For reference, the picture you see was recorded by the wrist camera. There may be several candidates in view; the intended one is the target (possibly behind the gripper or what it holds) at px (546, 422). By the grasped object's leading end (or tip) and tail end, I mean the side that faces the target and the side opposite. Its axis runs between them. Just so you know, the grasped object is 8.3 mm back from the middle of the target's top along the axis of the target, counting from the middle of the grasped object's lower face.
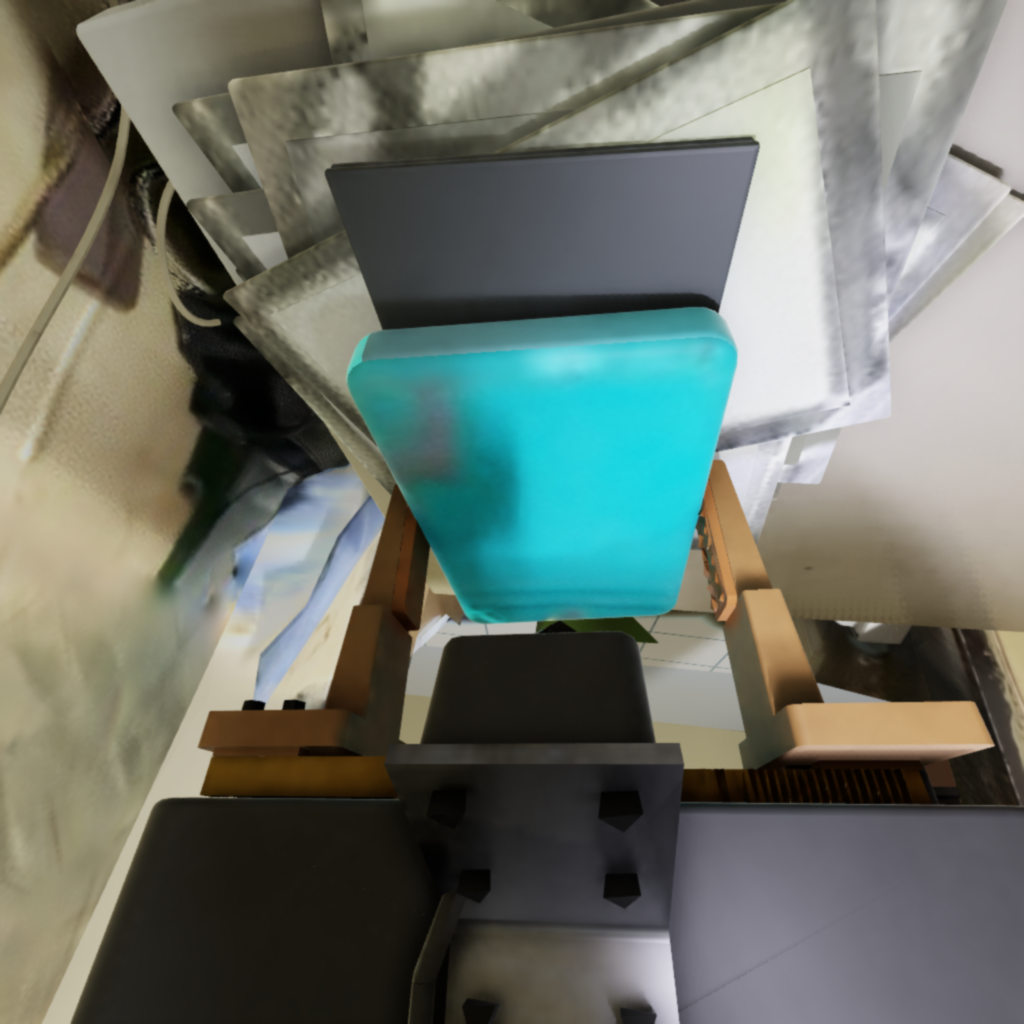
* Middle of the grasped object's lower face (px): (556, 494)
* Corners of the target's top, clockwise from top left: (318, 169), (765, 140), (661, 550), (458, 537)
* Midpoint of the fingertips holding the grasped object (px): (554, 489)
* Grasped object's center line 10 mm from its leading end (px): (557, 525)
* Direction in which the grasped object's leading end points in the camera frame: [0.03, -0.81, 0.59]
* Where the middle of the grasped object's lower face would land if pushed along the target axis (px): (559, 469)

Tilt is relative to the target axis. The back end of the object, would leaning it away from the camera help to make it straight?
Yes

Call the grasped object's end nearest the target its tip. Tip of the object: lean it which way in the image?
Right

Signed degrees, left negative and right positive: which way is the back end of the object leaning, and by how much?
+6°

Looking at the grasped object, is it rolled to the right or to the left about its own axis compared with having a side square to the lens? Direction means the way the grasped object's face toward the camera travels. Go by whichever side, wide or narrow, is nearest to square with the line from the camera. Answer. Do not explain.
Left

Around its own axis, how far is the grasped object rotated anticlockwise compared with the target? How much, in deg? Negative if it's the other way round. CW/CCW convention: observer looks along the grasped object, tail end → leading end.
+3

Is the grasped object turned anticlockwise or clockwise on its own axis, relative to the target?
Anticlockwise

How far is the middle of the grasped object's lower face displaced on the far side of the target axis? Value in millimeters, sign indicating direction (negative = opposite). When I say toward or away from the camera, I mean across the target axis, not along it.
+17.4

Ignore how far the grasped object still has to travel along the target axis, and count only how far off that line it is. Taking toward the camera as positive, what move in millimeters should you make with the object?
17.4 mm
